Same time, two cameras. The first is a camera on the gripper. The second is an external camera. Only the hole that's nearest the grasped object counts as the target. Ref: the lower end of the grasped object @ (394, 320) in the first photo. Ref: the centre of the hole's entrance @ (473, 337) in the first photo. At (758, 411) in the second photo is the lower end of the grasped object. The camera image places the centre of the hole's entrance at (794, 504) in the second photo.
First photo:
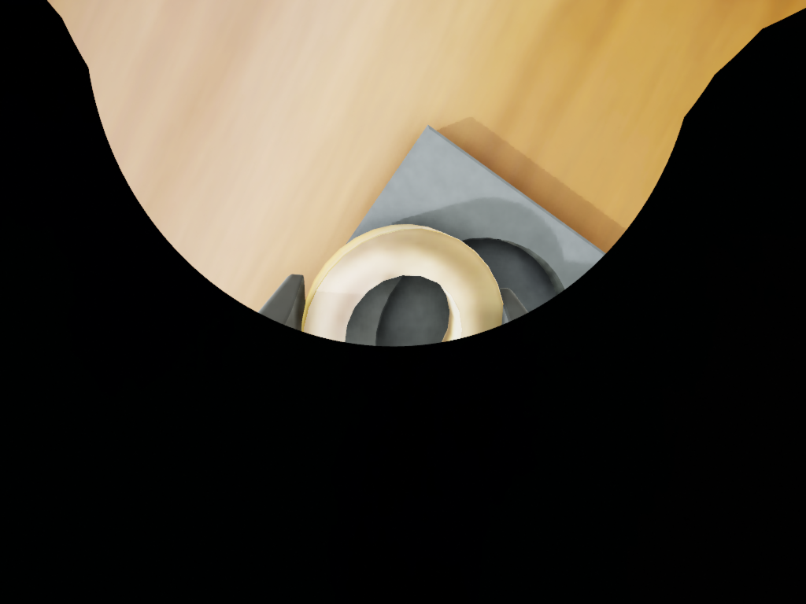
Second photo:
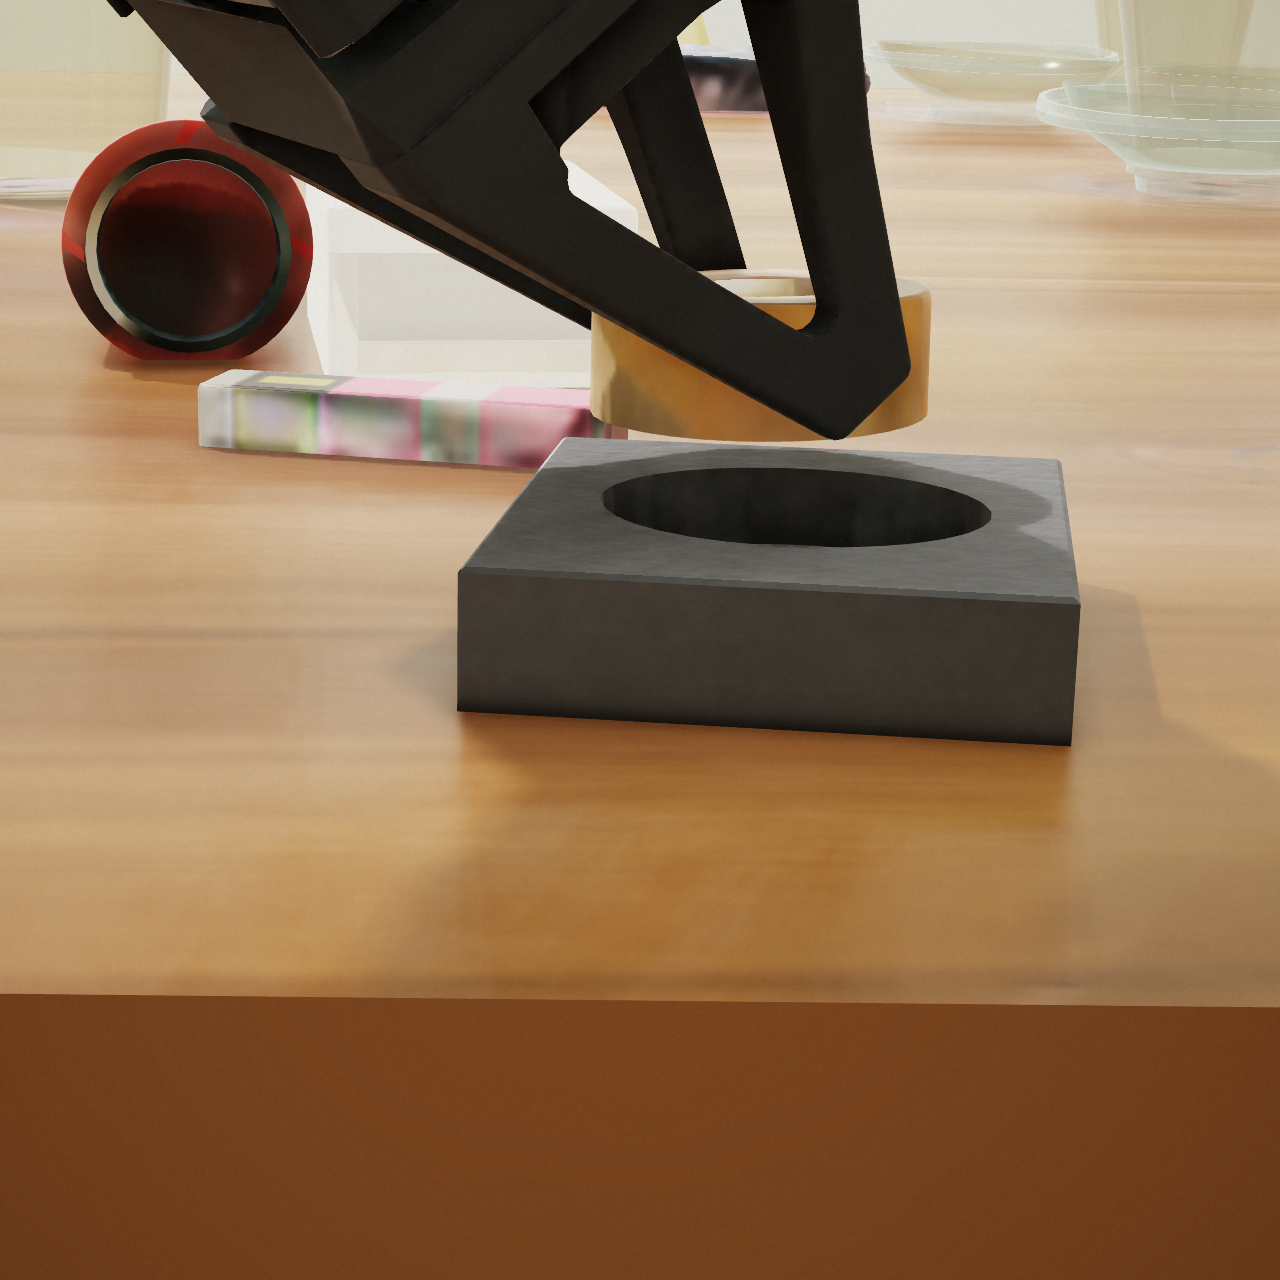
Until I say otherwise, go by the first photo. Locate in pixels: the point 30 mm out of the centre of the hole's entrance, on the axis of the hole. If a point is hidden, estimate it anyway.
(494, 362)
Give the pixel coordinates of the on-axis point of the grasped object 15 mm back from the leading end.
(395, 332)
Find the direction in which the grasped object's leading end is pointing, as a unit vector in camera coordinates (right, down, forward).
[-0.03, -0.15, 0.99]
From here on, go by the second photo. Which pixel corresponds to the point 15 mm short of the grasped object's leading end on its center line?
(758, 303)
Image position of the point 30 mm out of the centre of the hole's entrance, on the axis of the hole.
(803, 278)
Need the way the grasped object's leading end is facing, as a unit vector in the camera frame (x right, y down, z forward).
[0.01, 0.96, 0.28]
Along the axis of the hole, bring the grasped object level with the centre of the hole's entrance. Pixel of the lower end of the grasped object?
(755, 472)
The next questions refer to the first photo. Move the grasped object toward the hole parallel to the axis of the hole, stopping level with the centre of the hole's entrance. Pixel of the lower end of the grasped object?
(394, 315)
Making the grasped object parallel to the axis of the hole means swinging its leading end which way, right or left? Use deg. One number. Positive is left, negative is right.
0
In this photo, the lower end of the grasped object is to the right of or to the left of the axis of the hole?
left
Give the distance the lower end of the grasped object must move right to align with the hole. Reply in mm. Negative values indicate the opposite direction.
+20.0
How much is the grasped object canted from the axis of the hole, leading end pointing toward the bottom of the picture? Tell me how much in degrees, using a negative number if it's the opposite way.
-2
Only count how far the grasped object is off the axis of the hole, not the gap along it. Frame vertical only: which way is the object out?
Toward the top
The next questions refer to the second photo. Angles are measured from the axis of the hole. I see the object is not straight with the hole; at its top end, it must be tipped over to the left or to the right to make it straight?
It must be tipped to the right.
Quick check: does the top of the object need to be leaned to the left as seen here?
No.
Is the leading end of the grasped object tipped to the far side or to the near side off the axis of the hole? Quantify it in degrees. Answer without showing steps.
far side, 1 degree
